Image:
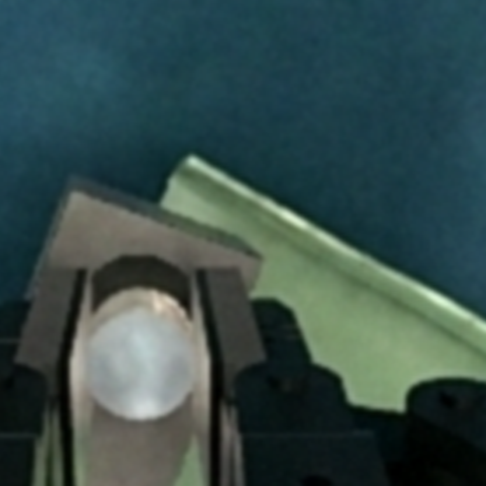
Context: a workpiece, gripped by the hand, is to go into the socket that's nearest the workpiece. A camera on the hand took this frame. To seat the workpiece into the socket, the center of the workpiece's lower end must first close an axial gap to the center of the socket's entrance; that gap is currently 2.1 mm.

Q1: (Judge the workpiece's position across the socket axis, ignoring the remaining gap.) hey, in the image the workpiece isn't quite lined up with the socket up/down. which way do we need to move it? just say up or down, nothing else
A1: up

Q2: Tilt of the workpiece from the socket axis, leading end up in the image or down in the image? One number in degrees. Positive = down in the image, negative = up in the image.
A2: 0

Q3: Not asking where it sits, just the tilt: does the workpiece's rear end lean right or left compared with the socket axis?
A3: left

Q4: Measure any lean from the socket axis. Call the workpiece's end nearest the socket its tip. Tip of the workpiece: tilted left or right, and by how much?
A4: Right by 3°

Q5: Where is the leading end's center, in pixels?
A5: [139, 339]

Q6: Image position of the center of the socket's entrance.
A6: [138, 317]

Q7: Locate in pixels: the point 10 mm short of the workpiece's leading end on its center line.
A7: [139, 355]

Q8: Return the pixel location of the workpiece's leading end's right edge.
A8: [192, 338]

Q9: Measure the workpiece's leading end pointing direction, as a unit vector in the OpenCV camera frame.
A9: [-0.04, -0.10, 0.99]

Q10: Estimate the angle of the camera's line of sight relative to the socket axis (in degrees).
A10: 12

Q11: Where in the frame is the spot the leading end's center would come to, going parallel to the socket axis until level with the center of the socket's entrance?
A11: [138, 335]

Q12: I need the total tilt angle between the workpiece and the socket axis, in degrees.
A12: 3
